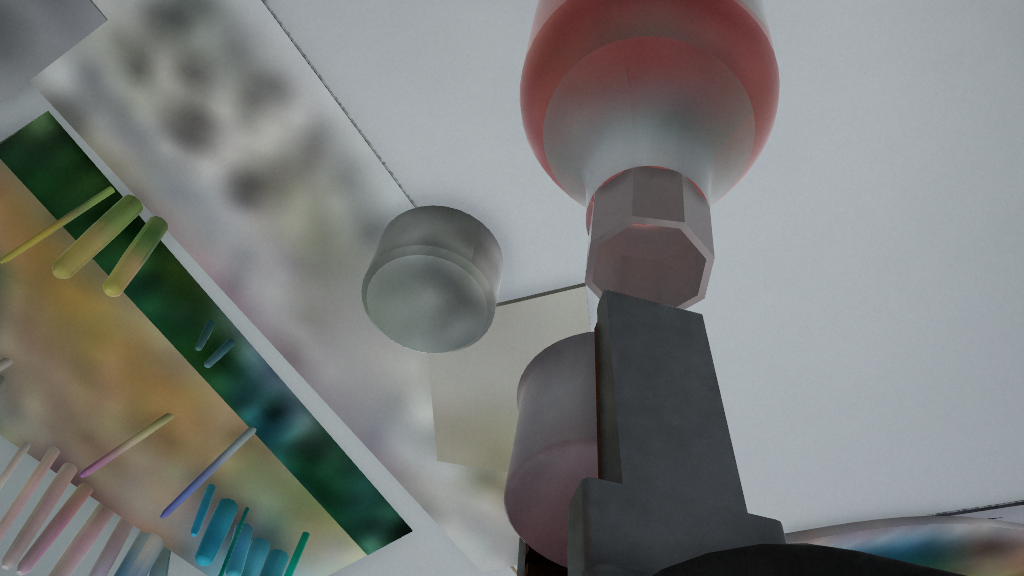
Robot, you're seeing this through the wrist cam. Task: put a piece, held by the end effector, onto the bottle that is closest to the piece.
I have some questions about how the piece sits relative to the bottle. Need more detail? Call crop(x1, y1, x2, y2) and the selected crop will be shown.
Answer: crop(460, 150, 840, 530)
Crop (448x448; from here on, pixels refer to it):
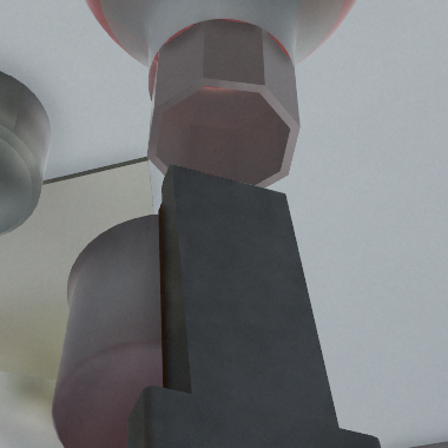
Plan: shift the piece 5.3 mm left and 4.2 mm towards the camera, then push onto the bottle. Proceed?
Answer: Not yet. That move goes the wrong way. Move the piece 5.3 mm right and 4.2 mm towards the camera. Then push it straight on.
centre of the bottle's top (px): (221, 142)
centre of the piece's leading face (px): (180, 302)
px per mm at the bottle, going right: 6.4
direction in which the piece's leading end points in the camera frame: [0.14, -0.59, 0.79]
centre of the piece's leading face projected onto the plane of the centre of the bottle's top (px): (187, 163)
